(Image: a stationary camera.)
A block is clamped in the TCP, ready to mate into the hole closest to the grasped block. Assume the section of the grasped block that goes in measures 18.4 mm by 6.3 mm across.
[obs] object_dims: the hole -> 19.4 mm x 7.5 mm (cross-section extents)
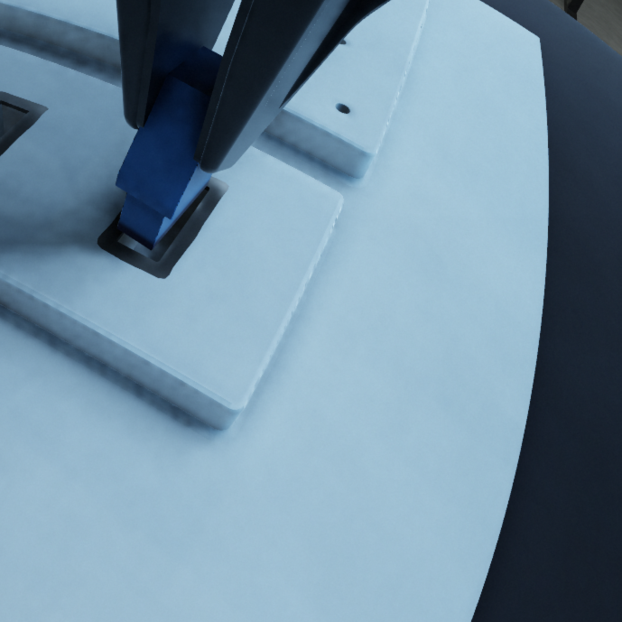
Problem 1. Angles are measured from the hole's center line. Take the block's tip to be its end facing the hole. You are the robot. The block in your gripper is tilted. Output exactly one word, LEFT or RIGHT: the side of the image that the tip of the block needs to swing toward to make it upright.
RIGHT

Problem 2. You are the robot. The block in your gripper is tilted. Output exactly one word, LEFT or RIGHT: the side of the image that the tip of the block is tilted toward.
LEFT

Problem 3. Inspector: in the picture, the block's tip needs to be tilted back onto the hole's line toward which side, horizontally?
Right

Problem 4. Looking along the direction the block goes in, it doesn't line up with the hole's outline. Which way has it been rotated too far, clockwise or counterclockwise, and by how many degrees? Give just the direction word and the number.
clockwise 3

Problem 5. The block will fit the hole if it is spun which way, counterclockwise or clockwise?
counterclockwise

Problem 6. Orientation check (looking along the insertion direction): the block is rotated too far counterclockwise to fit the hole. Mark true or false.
False
